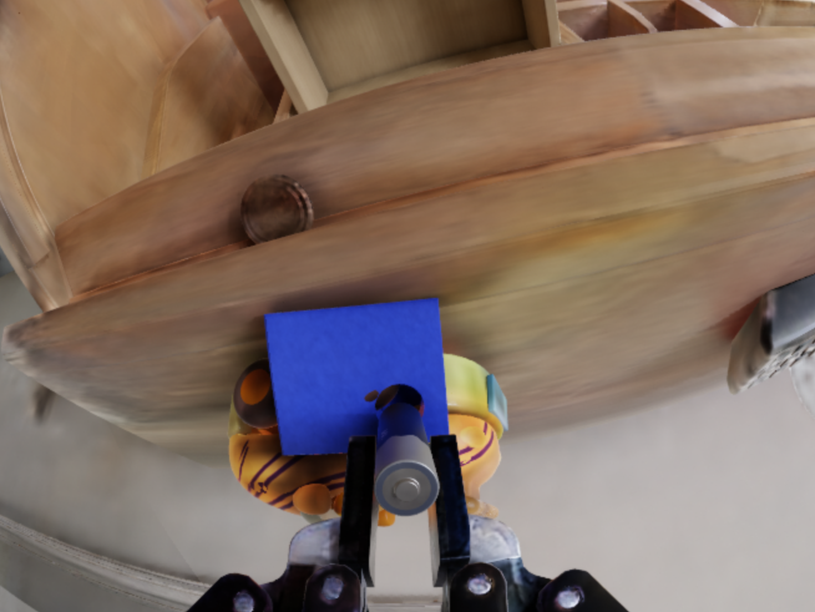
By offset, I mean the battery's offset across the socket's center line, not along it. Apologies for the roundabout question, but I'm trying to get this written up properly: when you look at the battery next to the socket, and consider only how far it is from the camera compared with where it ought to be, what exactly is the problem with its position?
It's too far from the camera
